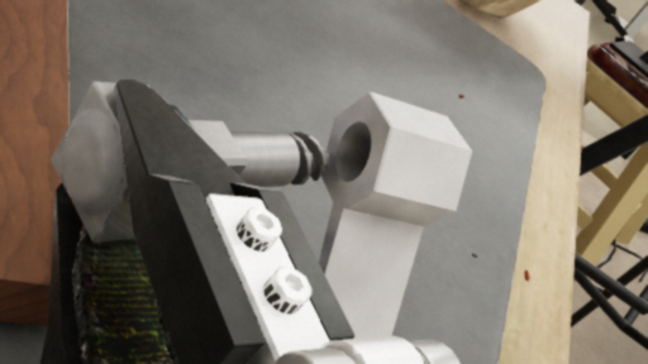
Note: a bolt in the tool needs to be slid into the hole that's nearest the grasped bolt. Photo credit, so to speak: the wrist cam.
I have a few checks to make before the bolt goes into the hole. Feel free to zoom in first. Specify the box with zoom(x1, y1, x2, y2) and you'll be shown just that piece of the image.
zoom(210, 30, 450, 270)
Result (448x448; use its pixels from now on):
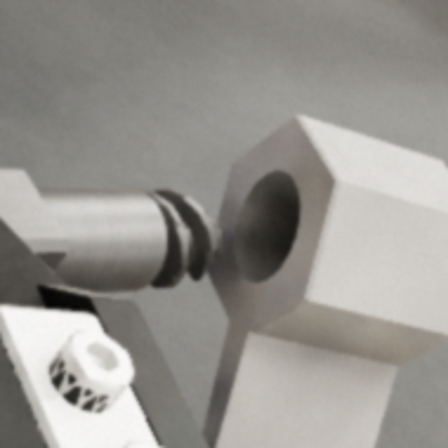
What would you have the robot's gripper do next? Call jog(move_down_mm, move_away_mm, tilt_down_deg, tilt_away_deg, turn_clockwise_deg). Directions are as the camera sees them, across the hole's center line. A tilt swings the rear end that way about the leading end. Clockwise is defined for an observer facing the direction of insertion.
jog(-3.0, -7.3, -10, 21, 0)
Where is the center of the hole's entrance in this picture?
(266, 226)
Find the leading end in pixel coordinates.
(215, 238)
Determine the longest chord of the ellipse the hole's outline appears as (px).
115 px
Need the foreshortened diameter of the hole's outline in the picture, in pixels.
60 px
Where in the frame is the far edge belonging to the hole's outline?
(237, 219)
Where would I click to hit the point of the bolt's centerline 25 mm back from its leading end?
(70, 241)
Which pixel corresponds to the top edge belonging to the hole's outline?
(281, 170)
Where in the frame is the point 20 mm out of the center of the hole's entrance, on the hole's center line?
(121, 187)
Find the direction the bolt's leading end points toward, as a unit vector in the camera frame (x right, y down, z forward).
[0.65, -0.04, 0.76]
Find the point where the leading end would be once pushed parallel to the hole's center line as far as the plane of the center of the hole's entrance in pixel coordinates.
(230, 242)
